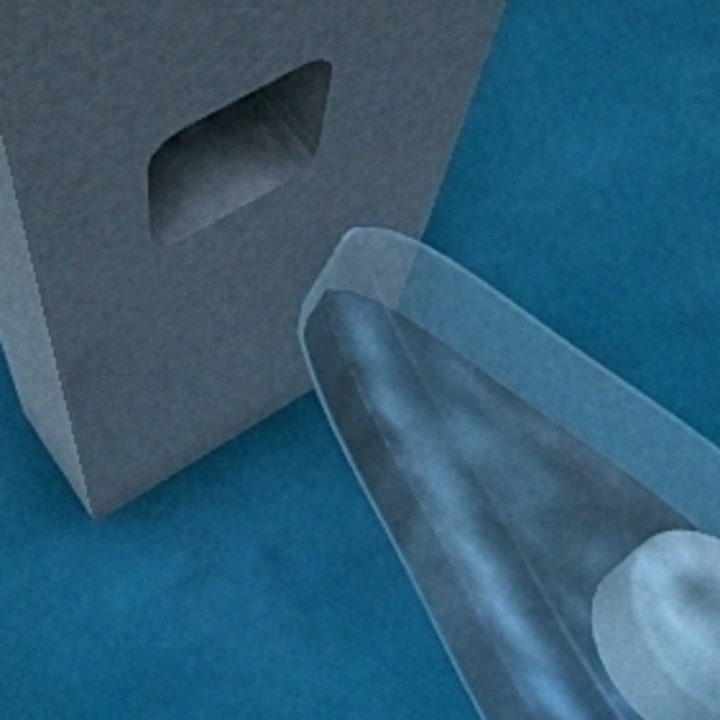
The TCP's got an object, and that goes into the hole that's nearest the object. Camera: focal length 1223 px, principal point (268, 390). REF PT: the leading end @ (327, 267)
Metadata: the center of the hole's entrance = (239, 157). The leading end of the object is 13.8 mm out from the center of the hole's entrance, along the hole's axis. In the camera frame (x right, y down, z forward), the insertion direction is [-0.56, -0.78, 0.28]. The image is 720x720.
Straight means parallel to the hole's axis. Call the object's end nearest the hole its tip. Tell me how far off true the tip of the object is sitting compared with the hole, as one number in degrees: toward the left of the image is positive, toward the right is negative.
4°

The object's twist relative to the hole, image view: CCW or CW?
CW

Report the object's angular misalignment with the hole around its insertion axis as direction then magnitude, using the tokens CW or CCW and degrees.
CW 25

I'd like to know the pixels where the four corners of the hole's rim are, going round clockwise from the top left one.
(145, 147), (336, 47), (315, 165), (151, 257)

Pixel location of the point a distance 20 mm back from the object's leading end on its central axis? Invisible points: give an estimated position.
(478, 435)

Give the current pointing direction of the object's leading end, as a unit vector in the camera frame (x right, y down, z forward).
[-0.61, -0.73, 0.29]

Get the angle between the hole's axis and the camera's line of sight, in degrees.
64 degrees

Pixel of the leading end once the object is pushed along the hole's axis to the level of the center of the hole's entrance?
(240, 154)

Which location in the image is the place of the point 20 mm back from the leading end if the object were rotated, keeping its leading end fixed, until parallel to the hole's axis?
(465, 445)

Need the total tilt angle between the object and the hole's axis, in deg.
4 degrees

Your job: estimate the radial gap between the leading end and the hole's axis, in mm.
0.4 mm
